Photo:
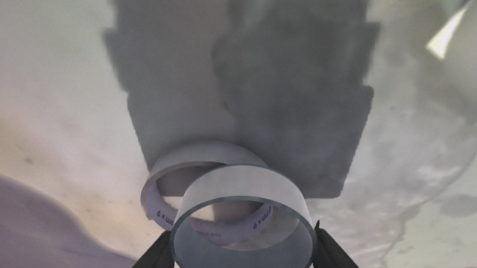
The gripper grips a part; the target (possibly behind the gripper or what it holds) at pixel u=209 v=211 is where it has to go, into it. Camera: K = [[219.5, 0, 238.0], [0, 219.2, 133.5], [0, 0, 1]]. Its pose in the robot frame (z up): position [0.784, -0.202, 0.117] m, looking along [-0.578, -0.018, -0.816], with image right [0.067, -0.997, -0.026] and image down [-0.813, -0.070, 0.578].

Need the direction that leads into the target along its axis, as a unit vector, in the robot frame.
[0.00, 0.00, -1.00]
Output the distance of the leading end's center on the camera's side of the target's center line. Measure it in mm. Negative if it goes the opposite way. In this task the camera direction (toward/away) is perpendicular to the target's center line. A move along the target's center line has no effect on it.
9.7
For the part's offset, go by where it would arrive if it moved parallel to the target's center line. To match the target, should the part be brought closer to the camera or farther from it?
Farther
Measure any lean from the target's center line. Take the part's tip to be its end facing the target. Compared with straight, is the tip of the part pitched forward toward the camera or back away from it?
The tip is pitched back away from the camera.
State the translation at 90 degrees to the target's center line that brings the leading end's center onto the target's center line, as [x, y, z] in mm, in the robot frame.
[-9.4, 17.4, 0.0]
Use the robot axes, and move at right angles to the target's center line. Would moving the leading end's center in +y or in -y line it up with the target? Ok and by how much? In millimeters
17.4 mm +y
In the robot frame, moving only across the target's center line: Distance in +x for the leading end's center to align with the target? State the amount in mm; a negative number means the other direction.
-9.4
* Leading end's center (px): x=243, y=213
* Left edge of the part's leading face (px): x=181, y=208
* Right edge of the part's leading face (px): x=304, y=219
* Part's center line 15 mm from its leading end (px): x=242, y=240
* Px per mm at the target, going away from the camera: 1.1
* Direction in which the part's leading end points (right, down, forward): [0.03, -0.46, 0.89]
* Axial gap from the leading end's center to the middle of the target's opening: 6.4 mm
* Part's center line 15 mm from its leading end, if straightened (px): x=242, y=243
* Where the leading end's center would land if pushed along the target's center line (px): x=243, y=202
